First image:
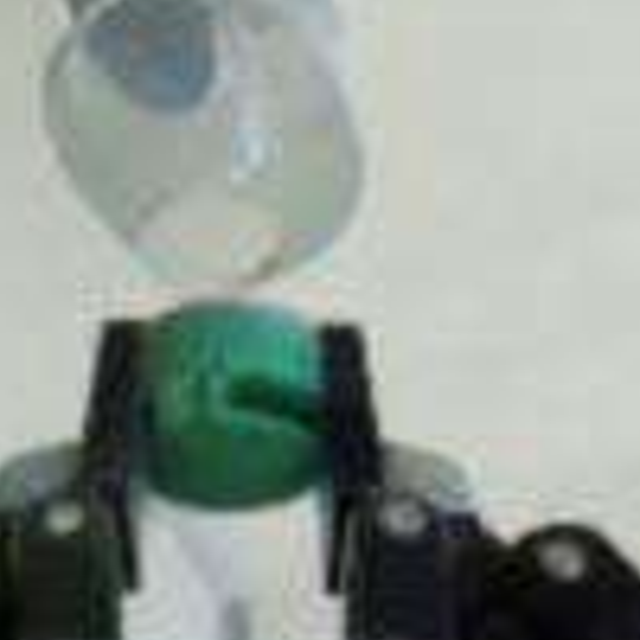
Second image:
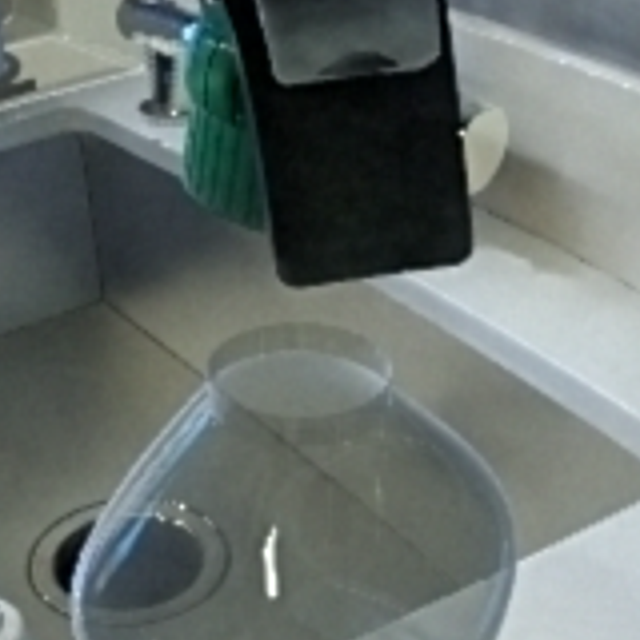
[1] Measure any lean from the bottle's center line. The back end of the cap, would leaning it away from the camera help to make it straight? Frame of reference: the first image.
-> No
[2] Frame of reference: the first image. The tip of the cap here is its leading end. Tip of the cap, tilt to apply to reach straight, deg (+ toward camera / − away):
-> -11°
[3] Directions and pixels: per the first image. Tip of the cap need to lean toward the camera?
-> No
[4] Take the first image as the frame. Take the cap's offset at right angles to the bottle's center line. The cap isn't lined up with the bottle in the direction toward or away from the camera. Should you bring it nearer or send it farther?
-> Nearer
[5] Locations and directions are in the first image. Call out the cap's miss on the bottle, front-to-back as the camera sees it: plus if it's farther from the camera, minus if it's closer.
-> +2 mm
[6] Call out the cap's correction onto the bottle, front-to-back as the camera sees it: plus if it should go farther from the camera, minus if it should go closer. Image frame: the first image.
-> -2 mm
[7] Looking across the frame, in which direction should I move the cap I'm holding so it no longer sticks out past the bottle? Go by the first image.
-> To the left.
